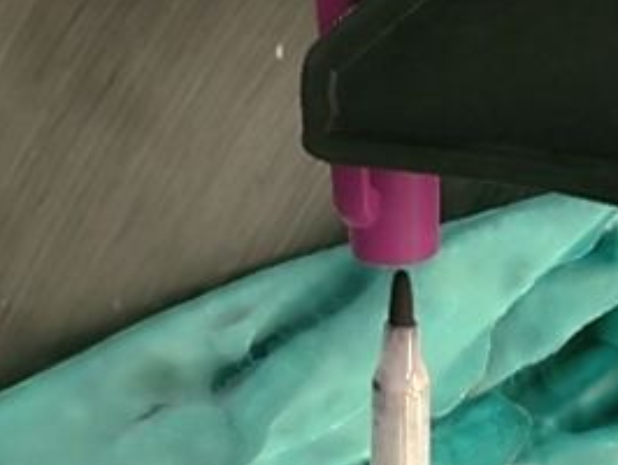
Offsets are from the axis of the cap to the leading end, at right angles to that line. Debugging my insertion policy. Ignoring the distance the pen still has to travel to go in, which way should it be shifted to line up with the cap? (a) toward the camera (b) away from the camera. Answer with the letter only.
a
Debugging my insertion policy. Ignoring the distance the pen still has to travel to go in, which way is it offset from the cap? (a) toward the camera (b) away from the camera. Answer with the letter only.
b
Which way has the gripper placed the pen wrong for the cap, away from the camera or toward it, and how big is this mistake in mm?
Away from the camera, 3 mm.
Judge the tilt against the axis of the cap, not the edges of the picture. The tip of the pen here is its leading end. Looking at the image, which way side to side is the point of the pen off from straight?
Right
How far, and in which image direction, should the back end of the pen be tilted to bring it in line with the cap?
3° to the right
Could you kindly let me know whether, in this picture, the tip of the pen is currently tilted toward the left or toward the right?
The tip is tilted toward the right.
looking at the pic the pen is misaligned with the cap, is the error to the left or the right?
to the right
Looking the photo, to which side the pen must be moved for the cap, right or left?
Left
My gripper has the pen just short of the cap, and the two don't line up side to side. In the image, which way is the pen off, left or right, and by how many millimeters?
Right, 1 mm
